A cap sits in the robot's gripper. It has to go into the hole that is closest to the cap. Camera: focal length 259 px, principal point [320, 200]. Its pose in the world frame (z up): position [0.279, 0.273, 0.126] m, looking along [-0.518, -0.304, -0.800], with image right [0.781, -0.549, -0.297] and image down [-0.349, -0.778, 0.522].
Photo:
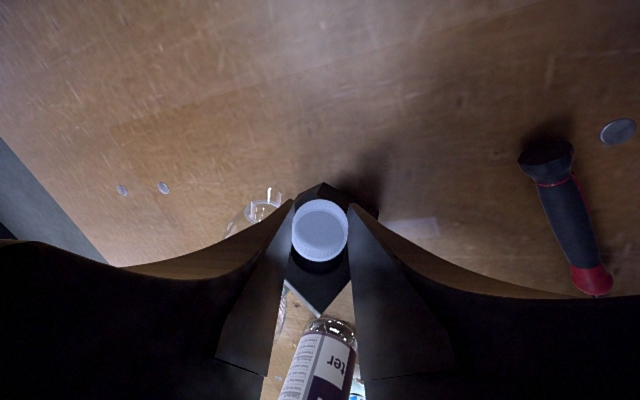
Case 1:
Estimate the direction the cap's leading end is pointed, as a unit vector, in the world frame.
[-0.67, -0.59, -0.45]
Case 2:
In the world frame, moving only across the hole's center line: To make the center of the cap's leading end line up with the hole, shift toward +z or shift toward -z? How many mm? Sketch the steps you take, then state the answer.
Move to the right ≈ 0.8 mm, along [0.72, -0.67, -0.19]
Move further from the camera ≈ -2.5 mm, along [0.18, 0.44, -0.88]
z: 0.8 × -0.19 + -2.5 × -0.88 = 2.0 mm
Answer: +z, 2.0 mm
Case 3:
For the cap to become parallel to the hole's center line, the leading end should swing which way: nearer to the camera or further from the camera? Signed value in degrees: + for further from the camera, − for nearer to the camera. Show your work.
Leading end at [318, 233]
10 mm back along its center line: [320, 226]
If it were straight, that would be at [320, 226]
The difference has a component of 0.2 px nearer to the camera
At about 1.99 px/mm, that's 0.2 / 1.99 = 0.1 mm
Its tail end leans asin(0.1 / 10) = 1° that way, so its leading end points further from the camera
Answer: -1
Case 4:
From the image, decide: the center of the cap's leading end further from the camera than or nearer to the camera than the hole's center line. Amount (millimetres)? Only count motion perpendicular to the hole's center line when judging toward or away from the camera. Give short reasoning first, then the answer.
Leading end at [318, 233], hole at [318, 246]
Gap along the axis ≈ 12.8 mm
Pushed straight in, it lands at [317, 242]
Its miss has a component of 4.4 px further from the camera
Scale that way ≈ 1.77 px/mm
Offset = 4.4 / 1.77 = 2.5 mm
Answer: Further, 2.5 mm
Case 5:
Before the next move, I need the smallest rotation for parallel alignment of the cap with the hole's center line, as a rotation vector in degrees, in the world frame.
[0, 0, 0]
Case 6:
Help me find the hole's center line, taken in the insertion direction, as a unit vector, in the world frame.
[-0.67, -0.60, -0.44]
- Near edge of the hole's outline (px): [313, 274]
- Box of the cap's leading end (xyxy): [290, 208, 346, 261]
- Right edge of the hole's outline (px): [345, 251]
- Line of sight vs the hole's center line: 18°
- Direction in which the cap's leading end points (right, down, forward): [-0.07, 0.46, 0.88]
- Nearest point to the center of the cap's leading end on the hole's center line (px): [319, 238]
